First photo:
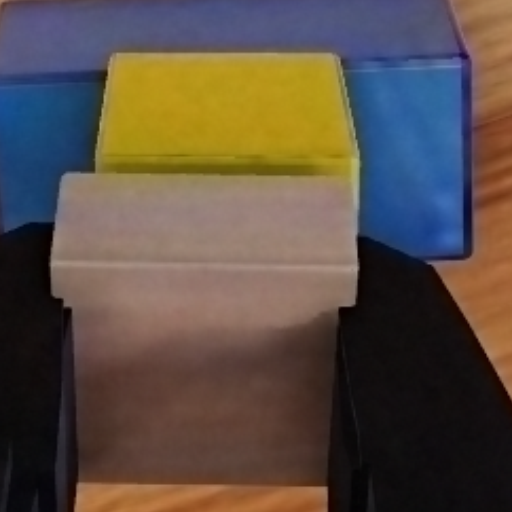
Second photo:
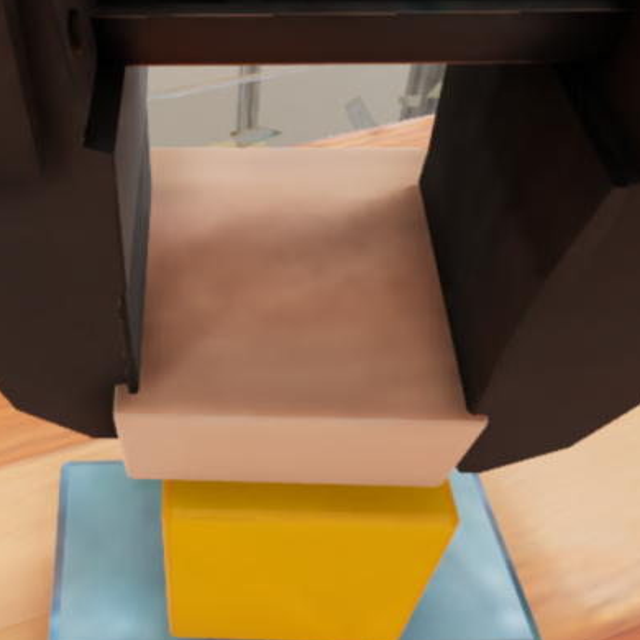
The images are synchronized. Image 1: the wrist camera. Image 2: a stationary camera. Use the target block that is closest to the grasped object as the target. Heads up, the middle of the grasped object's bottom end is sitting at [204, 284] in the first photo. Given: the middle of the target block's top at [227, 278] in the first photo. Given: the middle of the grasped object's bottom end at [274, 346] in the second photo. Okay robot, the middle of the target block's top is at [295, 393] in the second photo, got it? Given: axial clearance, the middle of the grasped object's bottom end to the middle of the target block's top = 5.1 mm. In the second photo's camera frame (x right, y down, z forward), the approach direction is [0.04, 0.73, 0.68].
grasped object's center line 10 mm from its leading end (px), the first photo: [203, 349]
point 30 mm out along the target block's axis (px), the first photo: [228, 436]
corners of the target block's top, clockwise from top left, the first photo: [93, 155], [362, 156], [354, 396], [99, 394]
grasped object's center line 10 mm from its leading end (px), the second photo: [283, 293]
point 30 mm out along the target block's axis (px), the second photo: [330, 162]
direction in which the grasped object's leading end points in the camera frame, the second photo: [0.05, 0.58, 0.81]
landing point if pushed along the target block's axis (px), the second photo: [271, 377]
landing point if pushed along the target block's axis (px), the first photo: [205, 261]

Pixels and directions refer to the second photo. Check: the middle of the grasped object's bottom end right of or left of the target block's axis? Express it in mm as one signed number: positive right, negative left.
-2.8

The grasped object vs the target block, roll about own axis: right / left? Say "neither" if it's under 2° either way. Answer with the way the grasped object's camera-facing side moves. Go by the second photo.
neither

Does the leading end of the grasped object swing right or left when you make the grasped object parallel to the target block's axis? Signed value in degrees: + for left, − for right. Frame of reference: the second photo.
-2

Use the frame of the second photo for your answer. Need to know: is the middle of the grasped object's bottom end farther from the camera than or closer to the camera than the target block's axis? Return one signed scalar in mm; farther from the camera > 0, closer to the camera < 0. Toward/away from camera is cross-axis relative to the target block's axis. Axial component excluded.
1.7

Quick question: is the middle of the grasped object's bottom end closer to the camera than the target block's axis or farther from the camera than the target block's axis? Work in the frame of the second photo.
farther

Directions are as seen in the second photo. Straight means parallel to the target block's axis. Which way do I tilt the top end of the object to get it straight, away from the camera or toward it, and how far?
Away from the camera, 11 degrees

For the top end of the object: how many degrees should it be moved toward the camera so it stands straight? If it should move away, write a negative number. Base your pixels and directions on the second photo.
-11°
